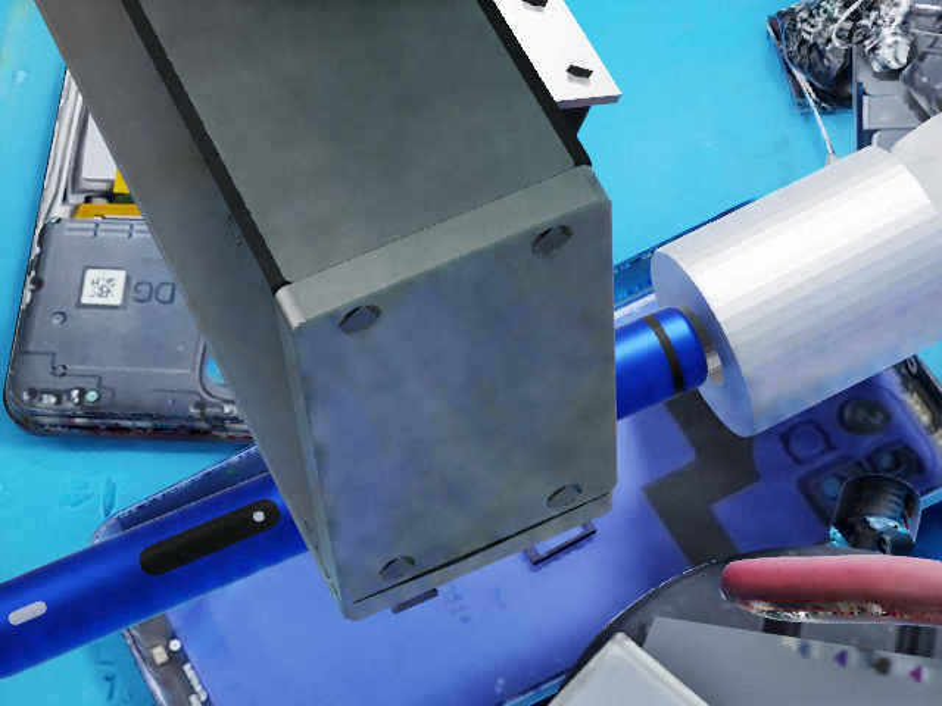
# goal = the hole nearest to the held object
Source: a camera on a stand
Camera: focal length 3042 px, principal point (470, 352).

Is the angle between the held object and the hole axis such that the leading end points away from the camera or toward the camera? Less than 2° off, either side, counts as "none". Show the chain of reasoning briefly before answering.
If it were straight, the held object would be seen about 76° from end-on
It's seen about 75° from end-on
Its tail end leans 76 - 75 = 1° toward the camera, so its leading end points away from the camera
So: none
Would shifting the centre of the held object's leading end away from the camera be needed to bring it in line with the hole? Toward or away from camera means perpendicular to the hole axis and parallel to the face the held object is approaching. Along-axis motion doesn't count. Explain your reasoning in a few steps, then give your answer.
Leading end at (692, 342), hole at (701, 344)
Gap along the axis ≈ 3.2 mm
Pushed straight in, it lands at (707, 335)
Its miss has a component of 9.9 px toward the camera
Scale that way ≈ 1.31 px/mm
Offset = 9.9 / 1.31 = 7.6 mm
So: Yes
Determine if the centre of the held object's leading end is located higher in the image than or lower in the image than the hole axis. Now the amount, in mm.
Higher, 1.0 mm
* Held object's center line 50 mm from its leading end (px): (451, 443)
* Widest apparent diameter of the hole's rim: 90 px
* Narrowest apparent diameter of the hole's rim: 22 px
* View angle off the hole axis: 76°
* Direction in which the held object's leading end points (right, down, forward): [0.91, -0.37, 0.19]
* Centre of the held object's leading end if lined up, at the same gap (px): (686, 351)
